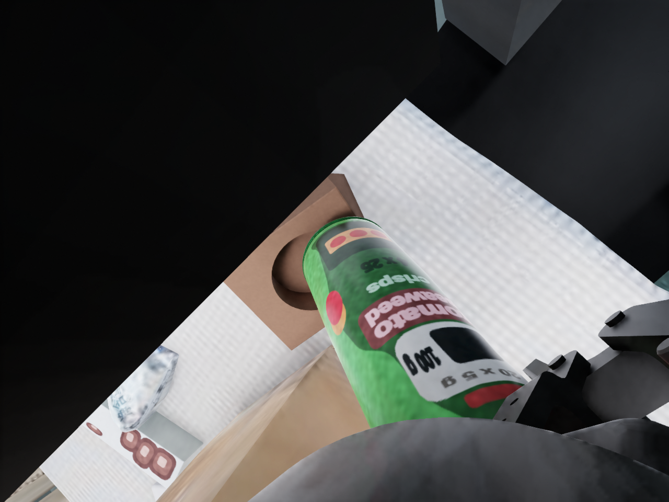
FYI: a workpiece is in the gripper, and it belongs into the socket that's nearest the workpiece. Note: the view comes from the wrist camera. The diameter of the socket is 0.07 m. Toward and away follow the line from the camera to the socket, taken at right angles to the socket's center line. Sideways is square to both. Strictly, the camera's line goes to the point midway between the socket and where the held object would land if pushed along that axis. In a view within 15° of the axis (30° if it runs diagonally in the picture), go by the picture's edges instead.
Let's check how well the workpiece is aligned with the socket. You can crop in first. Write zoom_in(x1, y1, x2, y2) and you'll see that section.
zoom_in(180, 112, 570, 502)
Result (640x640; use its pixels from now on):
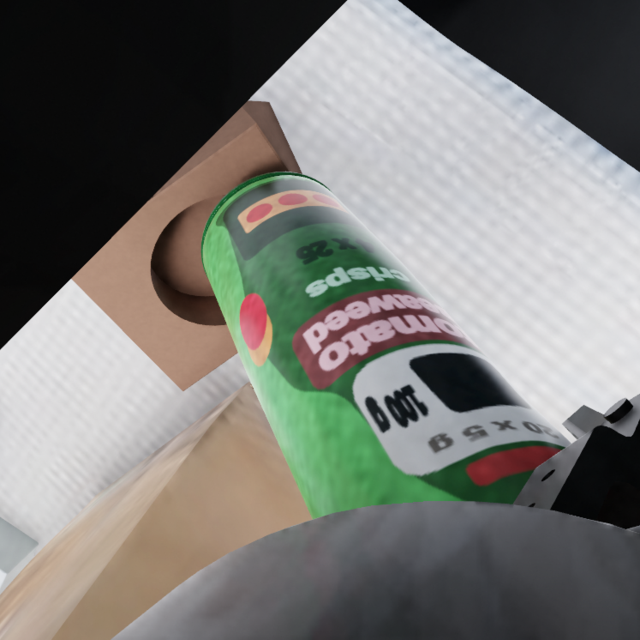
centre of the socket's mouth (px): (224, 263)
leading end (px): (273, 240)
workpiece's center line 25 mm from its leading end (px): (290, 266)
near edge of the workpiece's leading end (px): (243, 179)
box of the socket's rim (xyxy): [150, 194, 295, 325]
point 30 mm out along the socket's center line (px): (238, 294)
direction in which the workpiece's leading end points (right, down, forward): [-0.25, -0.41, 0.88]
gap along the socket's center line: 13.4 mm
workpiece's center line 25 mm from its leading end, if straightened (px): (289, 266)
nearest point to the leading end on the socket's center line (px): (230, 276)

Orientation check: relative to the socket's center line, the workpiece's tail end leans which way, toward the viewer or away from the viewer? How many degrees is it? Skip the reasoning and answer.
0 degrees

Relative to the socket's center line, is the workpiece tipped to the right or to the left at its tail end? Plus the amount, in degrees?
0 degrees

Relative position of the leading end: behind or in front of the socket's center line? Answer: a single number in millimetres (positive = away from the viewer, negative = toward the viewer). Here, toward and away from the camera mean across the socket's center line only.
-6.2

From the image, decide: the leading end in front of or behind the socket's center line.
in front

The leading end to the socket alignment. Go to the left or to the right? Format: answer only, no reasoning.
left

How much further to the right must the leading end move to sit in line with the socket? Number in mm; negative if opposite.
-24.9
